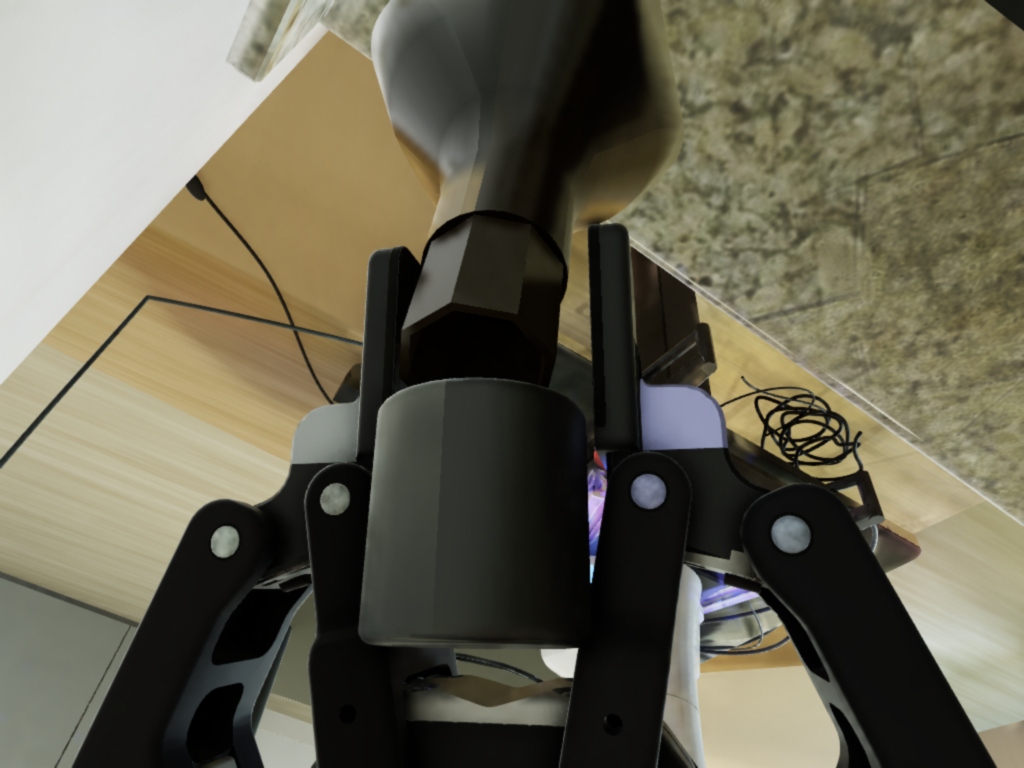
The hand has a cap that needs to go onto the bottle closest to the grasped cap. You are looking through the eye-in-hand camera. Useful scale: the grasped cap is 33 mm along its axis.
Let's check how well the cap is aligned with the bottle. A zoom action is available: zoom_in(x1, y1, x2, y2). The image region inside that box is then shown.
zoom_in(140, 130, 670, 660)
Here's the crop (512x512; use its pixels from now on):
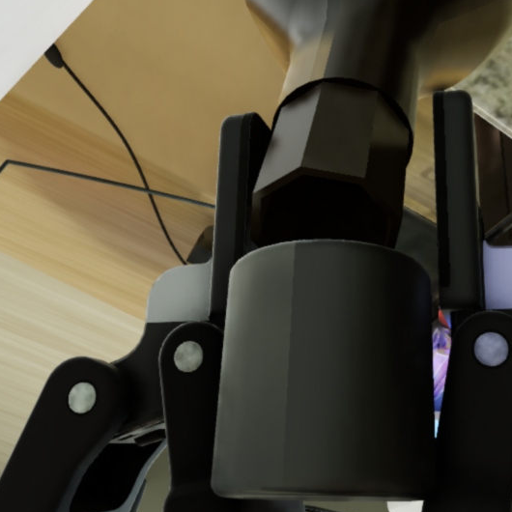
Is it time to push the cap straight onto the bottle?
No. Swing the cap's back end 8 degrees left and 24 degrees toward the camera, pivoting on its leading end. Shift the cap 2 mm left and 2 mm toward the camera. Then push it straight on.
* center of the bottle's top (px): (323, 229)
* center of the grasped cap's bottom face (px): (330, 273)
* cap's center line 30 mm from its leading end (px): (324, 476)
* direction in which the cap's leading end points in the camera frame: [0.01, -0.93, 0.37]
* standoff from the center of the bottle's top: 8 mm
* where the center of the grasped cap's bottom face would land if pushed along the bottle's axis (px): (336, 240)
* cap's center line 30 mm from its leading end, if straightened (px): (299, 444)
